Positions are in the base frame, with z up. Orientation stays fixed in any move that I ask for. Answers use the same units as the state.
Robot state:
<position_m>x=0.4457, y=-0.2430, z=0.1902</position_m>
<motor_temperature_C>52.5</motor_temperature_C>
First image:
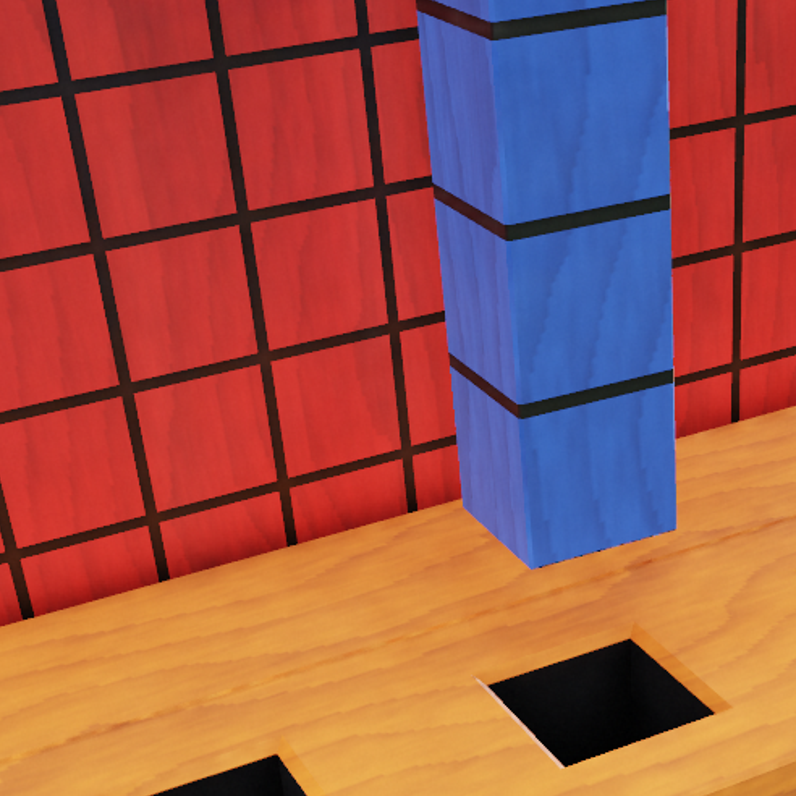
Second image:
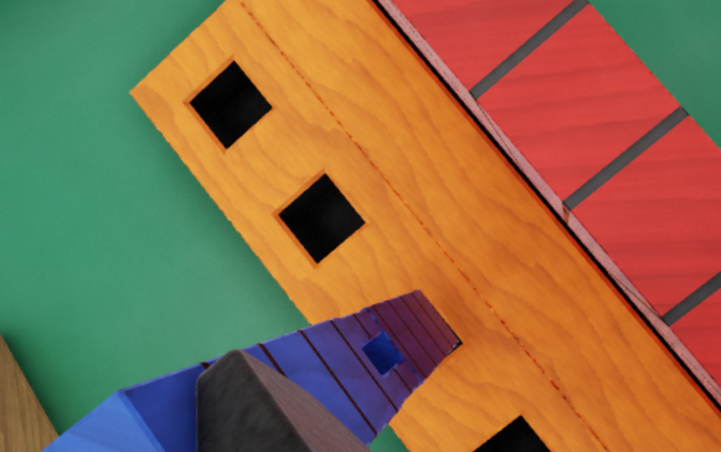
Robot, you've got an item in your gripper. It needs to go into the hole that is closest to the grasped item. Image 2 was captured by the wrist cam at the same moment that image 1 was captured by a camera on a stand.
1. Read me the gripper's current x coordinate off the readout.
0.4457 m
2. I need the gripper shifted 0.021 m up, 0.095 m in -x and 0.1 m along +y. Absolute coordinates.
x=0.3507, y=-0.1430, z=0.2112
